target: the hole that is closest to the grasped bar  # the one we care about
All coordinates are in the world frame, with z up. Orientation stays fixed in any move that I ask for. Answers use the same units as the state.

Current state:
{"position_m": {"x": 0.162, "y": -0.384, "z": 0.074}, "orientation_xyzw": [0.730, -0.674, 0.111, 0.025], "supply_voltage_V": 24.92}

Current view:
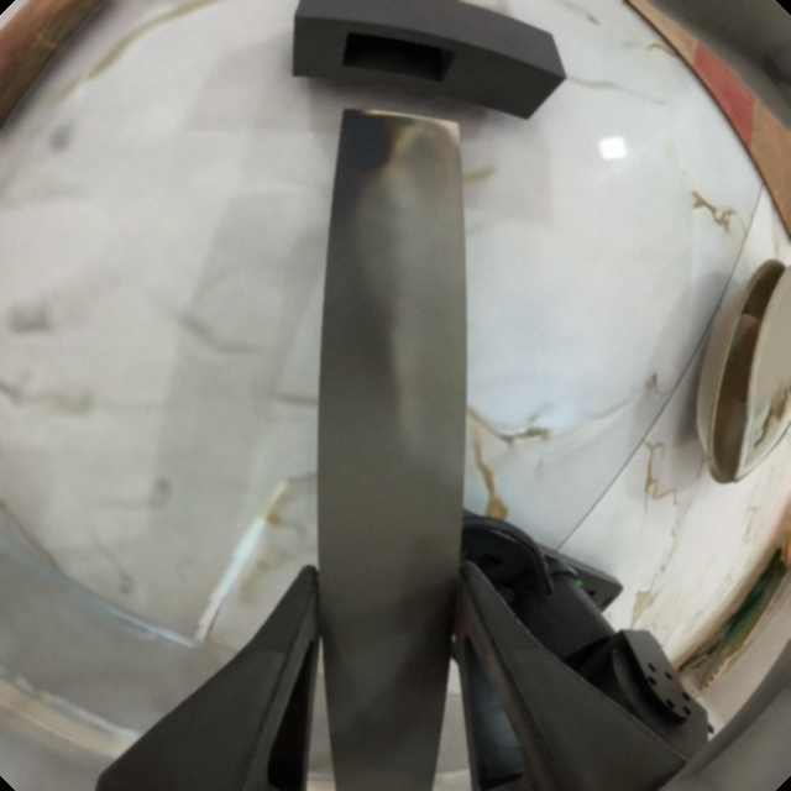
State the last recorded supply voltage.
24.92 V
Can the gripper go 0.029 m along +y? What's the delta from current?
{"x": 0.000, "y": 0.029, "z": 0.000}
